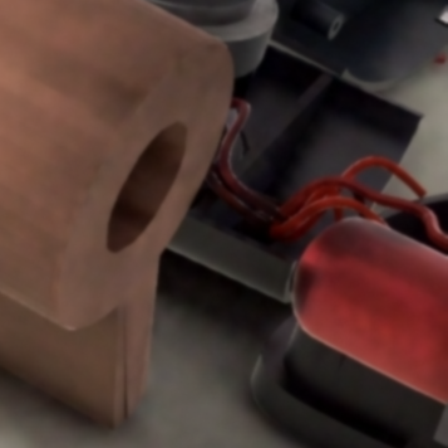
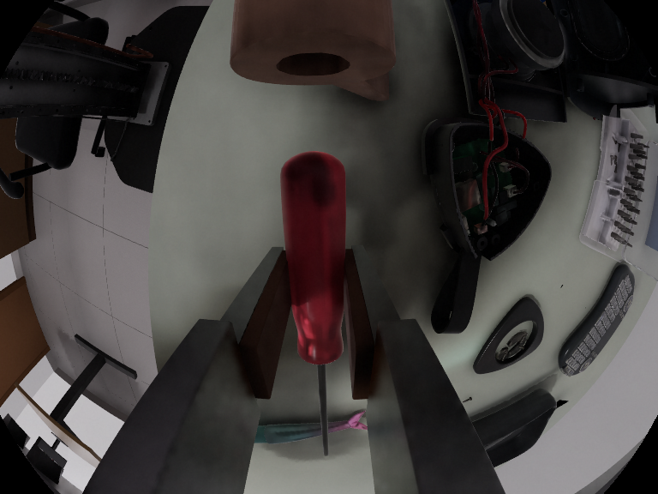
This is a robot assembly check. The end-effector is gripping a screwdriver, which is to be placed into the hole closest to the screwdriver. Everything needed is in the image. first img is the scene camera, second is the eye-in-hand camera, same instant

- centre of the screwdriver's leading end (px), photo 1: (305, 258)
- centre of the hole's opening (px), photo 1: (146, 187)
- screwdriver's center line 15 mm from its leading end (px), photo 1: (399, 308)
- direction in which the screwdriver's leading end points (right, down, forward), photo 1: [-0.81, -0.47, 0.34]
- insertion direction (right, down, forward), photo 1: [-0.81, -0.48, 0.34]
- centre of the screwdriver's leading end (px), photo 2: (312, 151)
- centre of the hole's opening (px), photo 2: (312, 65)
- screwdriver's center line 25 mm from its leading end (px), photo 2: (314, 238)
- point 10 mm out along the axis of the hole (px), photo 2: (313, 98)
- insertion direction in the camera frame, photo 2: [-0.01, -0.93, -0.36]
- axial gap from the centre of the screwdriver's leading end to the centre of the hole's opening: 25 mm
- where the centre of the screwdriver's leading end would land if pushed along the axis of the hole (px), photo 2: (311, 63)
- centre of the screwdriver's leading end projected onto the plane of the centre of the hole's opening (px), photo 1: (151, 174)

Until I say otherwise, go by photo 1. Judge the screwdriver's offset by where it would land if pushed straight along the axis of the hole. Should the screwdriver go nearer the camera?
No

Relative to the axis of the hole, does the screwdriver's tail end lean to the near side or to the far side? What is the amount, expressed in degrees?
0 degrees

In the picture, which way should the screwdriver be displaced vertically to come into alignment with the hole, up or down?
Down

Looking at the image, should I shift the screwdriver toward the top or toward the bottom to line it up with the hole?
Shift it toward the bottom of the image.

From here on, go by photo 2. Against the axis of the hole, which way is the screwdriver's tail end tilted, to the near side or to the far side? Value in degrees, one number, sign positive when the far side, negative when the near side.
-1
